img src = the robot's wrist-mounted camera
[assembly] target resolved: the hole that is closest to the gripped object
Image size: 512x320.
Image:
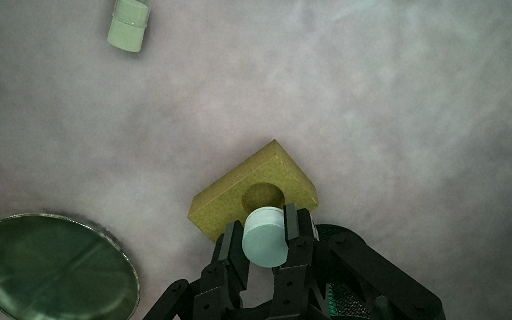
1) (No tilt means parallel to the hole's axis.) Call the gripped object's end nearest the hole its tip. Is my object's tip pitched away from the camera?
Yes.
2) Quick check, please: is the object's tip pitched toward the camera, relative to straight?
No
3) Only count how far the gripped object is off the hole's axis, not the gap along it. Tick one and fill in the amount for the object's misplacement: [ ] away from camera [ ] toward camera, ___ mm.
Toward camera, 3.2 mm
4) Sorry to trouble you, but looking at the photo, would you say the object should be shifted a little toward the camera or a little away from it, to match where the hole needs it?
away
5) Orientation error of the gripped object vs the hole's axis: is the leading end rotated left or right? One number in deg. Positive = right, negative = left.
3
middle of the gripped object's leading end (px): [269, 228]
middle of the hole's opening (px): [263, 201]
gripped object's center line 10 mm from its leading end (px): [268, 237]
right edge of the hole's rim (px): [285, 201]
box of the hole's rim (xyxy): [241, 182, 285, 219]
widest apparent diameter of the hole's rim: 44 px
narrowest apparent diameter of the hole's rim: 37 px
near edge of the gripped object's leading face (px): [269, 206]
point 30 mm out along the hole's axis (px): [262, 227]
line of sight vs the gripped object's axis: 30°
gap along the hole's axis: 35.3 mm
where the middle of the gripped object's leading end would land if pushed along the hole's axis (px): [268, 197]
